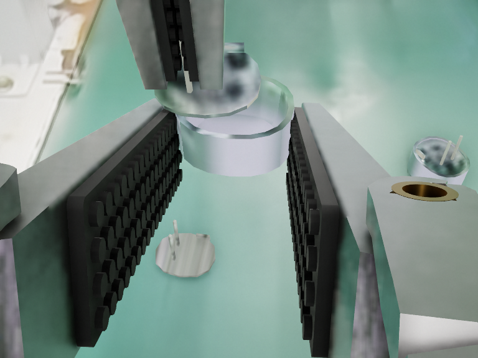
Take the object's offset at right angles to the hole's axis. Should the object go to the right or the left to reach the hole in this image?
The right
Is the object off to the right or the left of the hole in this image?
The left
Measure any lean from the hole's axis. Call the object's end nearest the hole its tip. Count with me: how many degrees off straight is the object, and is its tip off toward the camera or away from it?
10 degrees, away from the camera.
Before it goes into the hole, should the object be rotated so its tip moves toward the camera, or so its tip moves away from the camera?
It should be rotated so its tip moves toward the camera.
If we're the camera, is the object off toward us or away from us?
away from us
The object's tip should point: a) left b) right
a
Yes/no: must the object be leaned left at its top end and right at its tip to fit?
no
